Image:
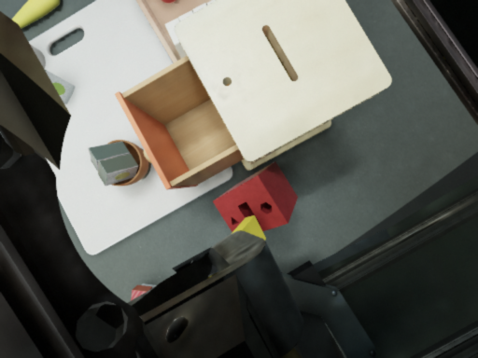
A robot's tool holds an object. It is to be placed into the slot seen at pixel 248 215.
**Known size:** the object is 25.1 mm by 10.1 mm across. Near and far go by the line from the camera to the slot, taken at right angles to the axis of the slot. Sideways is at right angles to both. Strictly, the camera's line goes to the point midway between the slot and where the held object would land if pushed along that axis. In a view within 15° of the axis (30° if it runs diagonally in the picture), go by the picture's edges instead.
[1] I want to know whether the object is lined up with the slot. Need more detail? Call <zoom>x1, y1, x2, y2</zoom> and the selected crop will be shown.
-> <zoom>220, 170, 320, 270</zoom>
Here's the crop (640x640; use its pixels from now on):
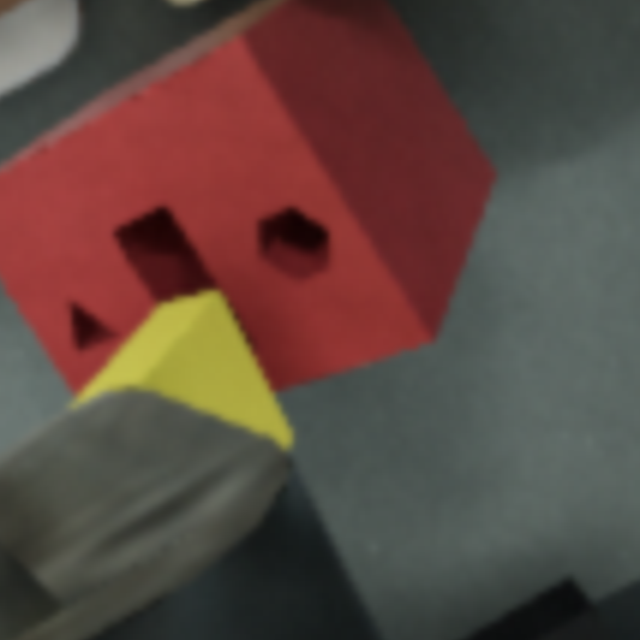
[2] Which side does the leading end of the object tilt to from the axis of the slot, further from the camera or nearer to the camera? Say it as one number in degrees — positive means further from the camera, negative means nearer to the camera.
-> -0.8
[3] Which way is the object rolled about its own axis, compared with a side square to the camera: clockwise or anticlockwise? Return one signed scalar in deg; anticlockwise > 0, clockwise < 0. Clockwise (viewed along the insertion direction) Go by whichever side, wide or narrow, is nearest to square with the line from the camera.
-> -34.3
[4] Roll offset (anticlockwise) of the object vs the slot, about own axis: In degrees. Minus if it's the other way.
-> -6.8
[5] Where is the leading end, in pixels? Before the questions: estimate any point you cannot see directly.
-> [229, 366]
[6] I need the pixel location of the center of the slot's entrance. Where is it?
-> [183, 290]
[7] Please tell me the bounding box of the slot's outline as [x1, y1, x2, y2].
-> [109, 204, 260, 372]
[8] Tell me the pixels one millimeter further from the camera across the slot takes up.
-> 4.9
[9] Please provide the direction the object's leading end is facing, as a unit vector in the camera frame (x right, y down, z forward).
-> [0.48, -0.30, 0.82]
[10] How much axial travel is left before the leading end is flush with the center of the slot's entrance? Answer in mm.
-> 11.8 mm
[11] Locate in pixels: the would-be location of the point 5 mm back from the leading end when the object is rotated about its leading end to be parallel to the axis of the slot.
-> [216, 386]
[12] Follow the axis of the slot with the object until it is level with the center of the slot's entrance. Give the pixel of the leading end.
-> [258, 324]
